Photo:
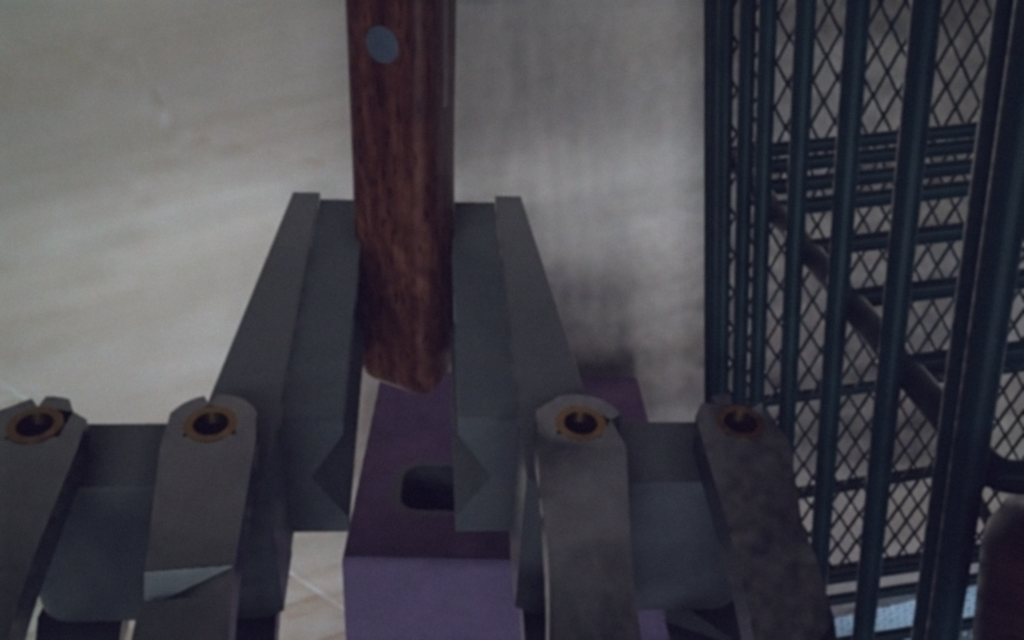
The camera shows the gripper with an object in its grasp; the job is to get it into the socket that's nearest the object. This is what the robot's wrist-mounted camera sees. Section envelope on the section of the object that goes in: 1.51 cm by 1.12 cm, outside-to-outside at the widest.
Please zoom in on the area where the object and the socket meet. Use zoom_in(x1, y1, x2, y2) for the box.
zoom_in(50, 30, 590, 570)
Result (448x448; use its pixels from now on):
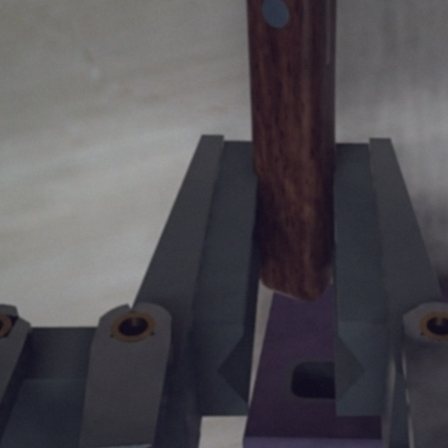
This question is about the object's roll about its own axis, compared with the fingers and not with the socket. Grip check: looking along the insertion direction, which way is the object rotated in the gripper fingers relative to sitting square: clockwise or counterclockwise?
Clockwise
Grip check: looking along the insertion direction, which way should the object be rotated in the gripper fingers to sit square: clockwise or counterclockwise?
Counterclockwise
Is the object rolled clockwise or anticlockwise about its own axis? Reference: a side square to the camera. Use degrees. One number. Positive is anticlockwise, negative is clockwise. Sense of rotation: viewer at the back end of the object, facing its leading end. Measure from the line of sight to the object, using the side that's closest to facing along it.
-30
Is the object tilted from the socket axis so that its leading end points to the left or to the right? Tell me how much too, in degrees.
0°
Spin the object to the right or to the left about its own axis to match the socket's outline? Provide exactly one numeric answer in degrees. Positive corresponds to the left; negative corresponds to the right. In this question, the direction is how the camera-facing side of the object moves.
-25
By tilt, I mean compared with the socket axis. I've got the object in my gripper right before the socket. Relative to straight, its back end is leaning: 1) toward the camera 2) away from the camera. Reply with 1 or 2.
1
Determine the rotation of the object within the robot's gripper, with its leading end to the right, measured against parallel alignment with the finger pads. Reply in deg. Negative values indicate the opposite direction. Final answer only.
0
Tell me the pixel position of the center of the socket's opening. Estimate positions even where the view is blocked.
(331, 379)
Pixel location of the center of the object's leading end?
(295, 287)
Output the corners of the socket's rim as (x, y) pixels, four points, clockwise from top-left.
(294, 361), (370, 362), (370, 399), (289, 397)
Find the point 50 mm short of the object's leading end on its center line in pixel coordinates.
(292, 71)
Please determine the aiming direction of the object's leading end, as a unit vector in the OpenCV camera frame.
[-0.05, 0.81, 0.58]
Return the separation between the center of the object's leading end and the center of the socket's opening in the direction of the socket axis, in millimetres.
24.5 mm
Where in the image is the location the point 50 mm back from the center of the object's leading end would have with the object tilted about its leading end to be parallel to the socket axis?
(293, 56)
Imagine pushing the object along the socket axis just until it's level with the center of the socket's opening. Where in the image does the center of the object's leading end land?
(296, 381)
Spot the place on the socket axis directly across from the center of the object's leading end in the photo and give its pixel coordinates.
(332, 286)
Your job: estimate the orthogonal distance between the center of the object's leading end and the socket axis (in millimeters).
7.9 mm
